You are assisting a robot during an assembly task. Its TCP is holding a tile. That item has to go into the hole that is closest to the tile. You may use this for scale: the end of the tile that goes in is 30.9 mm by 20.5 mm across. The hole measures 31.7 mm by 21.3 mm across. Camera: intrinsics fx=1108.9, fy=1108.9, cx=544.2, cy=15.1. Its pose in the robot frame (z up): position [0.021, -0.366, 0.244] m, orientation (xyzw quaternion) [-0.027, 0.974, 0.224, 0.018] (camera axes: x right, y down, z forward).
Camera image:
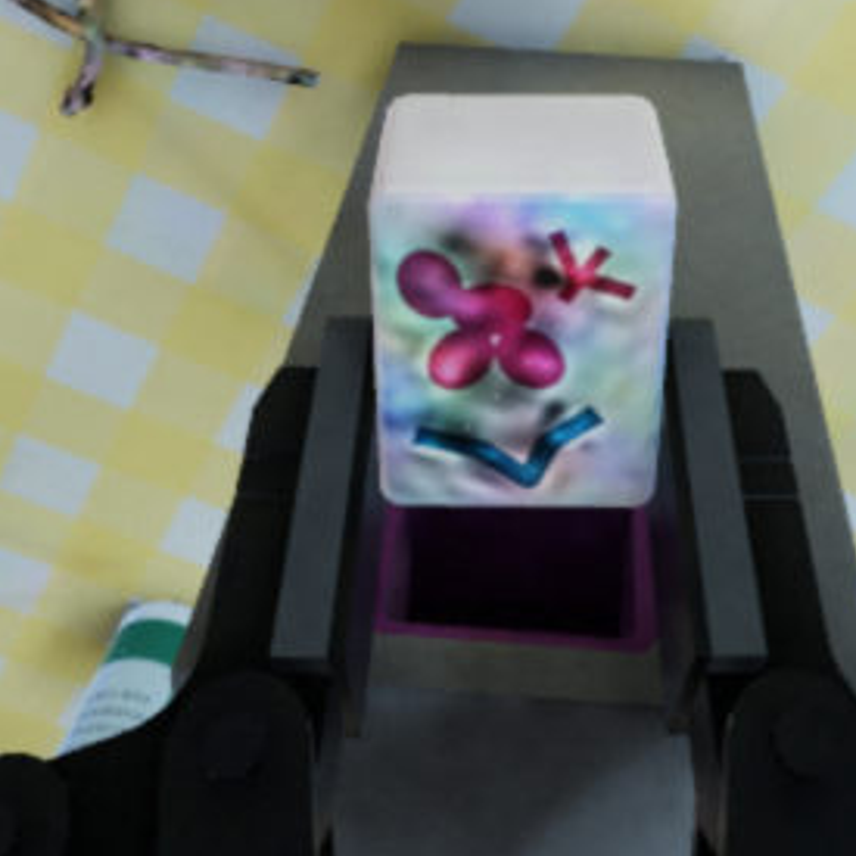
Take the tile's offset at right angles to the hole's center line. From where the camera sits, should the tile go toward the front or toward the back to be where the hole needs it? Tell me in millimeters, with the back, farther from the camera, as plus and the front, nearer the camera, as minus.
+3.6 mm

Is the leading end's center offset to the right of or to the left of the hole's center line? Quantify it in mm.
Left, 0.3 mm

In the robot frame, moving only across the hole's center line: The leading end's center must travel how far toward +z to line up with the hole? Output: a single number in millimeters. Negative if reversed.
-3.7

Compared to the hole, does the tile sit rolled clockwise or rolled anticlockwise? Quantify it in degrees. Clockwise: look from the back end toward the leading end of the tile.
Anticlockwise, 4°

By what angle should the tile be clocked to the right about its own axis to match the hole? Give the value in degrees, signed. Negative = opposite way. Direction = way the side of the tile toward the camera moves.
-4

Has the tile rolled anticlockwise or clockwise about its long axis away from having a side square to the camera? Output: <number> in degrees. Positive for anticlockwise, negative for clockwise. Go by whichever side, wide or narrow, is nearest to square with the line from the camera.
+2

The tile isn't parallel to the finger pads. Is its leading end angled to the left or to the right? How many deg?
0°

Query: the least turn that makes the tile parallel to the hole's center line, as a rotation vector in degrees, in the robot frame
[0, 0, 0]

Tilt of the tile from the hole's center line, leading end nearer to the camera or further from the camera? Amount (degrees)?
0°

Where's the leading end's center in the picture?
(517, 442)

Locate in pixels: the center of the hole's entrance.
(514, 555)

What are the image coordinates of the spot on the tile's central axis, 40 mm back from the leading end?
(528, 159)

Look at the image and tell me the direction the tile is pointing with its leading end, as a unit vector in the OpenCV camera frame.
[-0.04, 0.90, 0.43]

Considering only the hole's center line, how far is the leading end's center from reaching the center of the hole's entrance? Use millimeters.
24.3 mm

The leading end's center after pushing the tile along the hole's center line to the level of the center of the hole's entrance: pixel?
(510, 579)

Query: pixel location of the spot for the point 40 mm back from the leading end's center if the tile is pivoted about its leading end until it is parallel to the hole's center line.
(530, 161)
